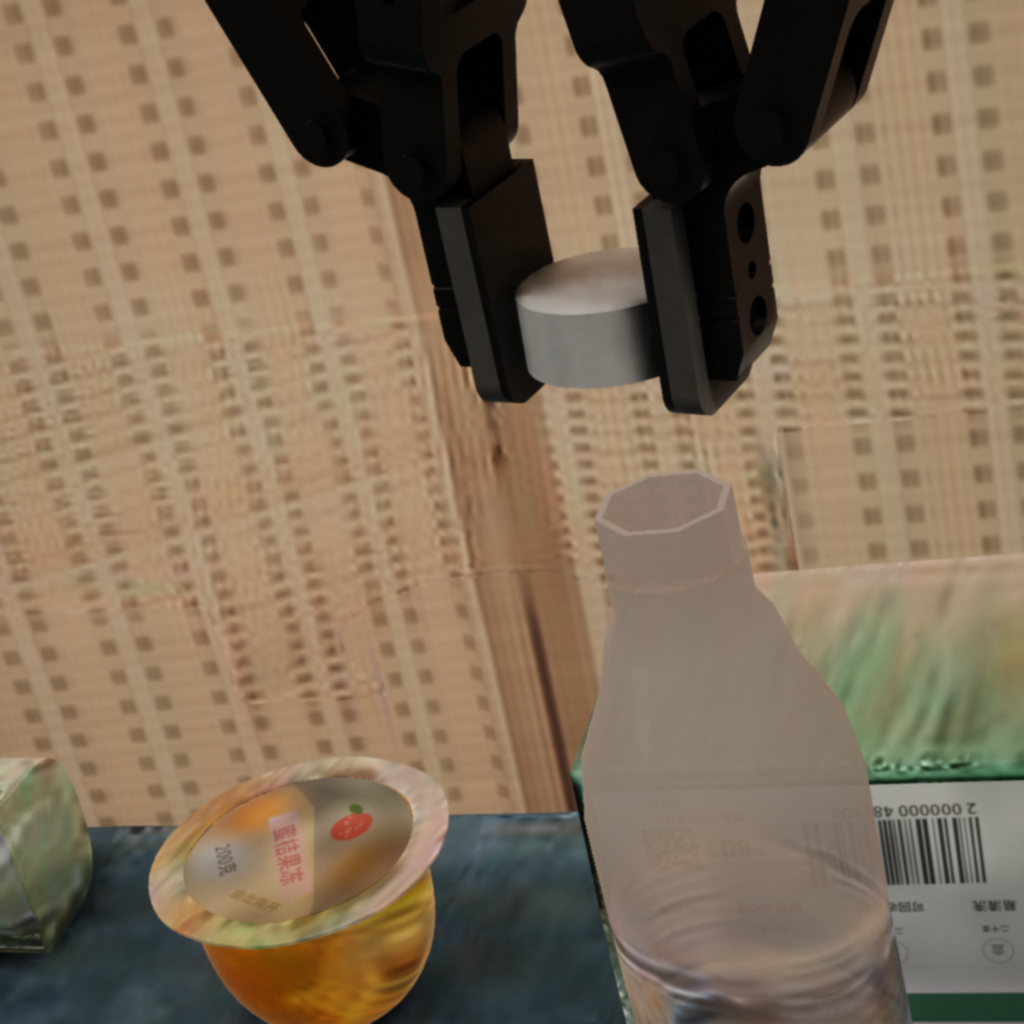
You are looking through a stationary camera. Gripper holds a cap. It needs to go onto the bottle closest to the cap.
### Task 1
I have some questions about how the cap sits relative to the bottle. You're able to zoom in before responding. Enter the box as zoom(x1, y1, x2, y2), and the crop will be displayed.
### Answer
zoom(420, 240, 800, 620)
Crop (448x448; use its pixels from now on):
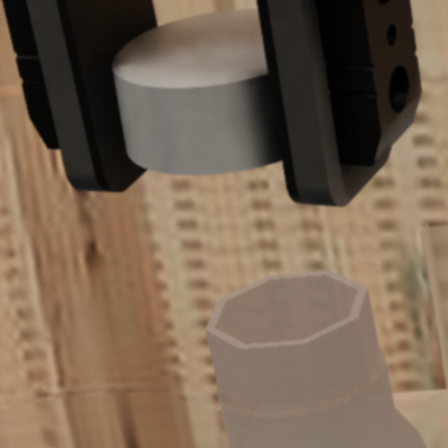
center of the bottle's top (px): (286,308)
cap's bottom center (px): (230,133)
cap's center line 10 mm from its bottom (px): (220,68)
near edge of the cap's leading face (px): (238,171)
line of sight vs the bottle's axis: 64 degrees
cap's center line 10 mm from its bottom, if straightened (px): (217,70)
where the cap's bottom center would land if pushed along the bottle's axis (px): (268,315)
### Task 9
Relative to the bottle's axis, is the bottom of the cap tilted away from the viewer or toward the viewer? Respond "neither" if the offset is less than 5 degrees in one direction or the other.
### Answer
neither
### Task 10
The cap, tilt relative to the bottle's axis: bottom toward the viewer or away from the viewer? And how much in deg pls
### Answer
toward, 2 degrees
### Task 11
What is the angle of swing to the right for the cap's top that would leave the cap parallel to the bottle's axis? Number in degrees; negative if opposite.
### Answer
-3
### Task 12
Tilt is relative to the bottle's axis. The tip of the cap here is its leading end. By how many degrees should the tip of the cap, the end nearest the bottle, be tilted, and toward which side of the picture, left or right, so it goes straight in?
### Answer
3° to the right
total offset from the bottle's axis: 2.9 mm
